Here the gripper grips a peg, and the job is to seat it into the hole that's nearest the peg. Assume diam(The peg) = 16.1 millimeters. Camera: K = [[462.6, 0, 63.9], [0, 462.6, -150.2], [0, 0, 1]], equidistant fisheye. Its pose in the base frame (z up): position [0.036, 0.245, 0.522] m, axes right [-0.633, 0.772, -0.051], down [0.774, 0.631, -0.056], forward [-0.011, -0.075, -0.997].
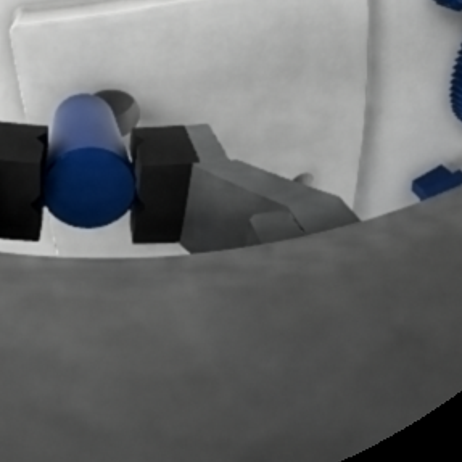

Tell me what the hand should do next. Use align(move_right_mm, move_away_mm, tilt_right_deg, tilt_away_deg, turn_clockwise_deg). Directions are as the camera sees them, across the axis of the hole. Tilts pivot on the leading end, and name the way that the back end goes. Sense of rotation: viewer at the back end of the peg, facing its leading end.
align(7.2, 1.8, -2, 16, 0)
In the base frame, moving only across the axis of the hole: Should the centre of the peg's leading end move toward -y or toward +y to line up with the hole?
+y
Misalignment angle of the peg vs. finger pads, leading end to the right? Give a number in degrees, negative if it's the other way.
-1.1
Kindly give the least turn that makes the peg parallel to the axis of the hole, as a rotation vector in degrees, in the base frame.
[-9, 13, 0]
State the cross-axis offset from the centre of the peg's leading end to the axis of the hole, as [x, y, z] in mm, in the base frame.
[-3.5, 6.6, 0.0]
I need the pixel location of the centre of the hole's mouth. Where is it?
x=110, y=115
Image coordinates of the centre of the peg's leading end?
x=83, y=121
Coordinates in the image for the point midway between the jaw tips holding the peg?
x=88, y=153
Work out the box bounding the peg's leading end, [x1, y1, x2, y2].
[53, 93, 113, 148]
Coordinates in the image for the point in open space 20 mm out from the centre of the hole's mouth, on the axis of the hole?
x=113, y=154
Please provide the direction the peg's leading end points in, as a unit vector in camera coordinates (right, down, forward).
[0.02, 0.32, 0.95]
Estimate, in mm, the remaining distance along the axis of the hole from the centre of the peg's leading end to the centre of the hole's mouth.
5.8 mm
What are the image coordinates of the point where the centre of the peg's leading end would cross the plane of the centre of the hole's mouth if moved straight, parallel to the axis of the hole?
x=84, y=111
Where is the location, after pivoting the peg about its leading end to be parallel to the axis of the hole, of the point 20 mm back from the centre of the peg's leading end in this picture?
x=82, y=162
